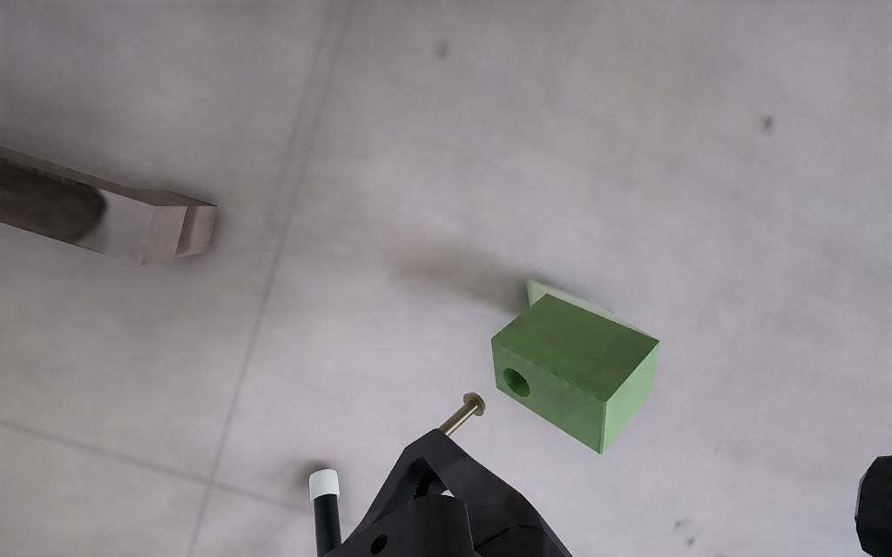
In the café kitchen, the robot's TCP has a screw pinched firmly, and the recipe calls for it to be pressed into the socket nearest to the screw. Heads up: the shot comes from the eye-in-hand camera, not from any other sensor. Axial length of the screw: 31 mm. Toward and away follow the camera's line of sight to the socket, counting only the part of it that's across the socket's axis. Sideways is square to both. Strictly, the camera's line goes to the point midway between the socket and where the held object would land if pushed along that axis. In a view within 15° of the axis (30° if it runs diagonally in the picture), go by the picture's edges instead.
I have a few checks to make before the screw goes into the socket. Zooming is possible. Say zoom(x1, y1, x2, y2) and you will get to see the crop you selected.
zoom(430, 310, 590, 470)
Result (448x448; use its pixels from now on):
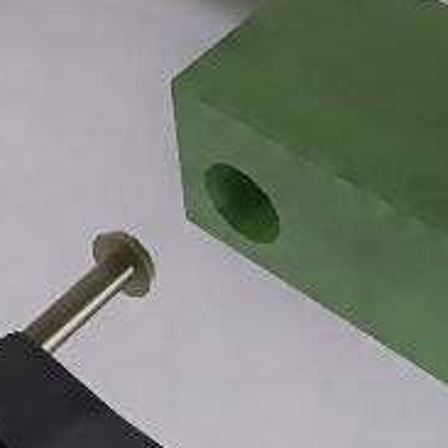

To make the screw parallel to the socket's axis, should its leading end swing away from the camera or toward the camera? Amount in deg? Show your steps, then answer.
Leading end at (134, 253)
10 mm back along its center line: (87, 296)
If it were straight, that would be at (83, 299)
The difference has a component of 3.8 px toward the camera
At about 2.86 px/mm, that's 3.8 / 2.86 = 1.3 mm
Its tail end leans asin(1.3 / 10) = 7° that way, so its leading end points away from the camera
Answer: Toward, 7°

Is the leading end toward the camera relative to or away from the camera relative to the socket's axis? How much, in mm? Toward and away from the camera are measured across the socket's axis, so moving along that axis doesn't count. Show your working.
Leading end at (134, 253), socket at (241, 203)
Gap along the axis ≈ 12.8 mm
Pushed straight in, it lands at (195, 199)
Its miss has a component of 31.3 px away from the camera
Scale that way ≈ 3.48 px/mm
Offset = 31.3 / 3.48 = 9.0 mm
Answer: Away, 9.0 mm

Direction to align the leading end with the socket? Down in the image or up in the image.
Down
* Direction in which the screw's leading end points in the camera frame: [0.67, -0.41, 0.62]
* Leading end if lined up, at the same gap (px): (179, 261)
